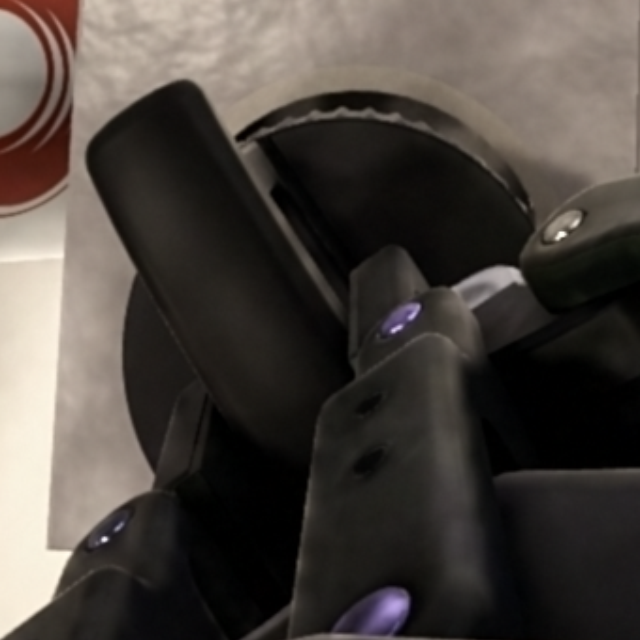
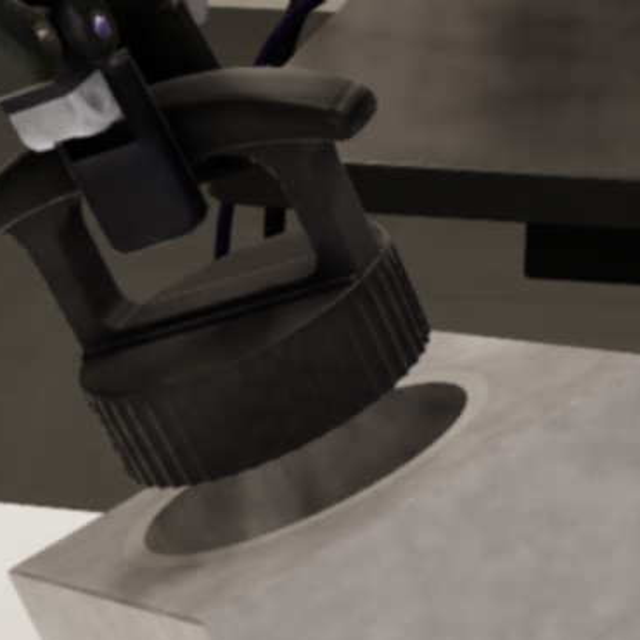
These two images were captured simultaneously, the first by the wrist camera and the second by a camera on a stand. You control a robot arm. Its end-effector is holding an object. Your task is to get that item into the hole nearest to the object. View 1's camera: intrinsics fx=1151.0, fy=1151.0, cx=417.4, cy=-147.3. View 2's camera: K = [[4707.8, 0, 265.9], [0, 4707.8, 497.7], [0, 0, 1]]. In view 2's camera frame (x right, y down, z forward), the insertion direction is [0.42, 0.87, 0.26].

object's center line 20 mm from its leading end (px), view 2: (235,314)
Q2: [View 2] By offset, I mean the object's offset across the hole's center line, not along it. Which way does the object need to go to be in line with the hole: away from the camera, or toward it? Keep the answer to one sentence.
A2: It needs to go away from the camera.
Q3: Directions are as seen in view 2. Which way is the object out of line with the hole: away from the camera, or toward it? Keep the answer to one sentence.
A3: It is out of line toward the camera.
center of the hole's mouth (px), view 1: (357,286)
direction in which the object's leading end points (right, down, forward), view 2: [0.43, 0.84, 0.33]
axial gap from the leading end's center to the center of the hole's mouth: 15.3 mm
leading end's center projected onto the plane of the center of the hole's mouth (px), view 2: (310,465)
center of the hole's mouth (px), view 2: (304,467)
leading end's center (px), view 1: (347,307)
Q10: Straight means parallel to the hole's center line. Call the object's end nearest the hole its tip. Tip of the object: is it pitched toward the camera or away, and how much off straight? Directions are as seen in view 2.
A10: Away, 4.2°
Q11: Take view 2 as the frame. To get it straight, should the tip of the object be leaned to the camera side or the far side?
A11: Lean it 4.2° to the camera side.
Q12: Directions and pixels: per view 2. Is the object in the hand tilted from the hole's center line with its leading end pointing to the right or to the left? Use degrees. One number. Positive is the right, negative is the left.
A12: 1.2
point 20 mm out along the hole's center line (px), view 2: (263,380)
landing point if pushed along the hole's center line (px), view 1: (352,281)
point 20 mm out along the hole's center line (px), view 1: (350,322)
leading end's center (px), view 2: (278,399)
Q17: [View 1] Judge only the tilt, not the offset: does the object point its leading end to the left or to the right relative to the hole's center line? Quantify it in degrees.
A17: 2.0° left
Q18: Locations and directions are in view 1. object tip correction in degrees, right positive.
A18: 2.0
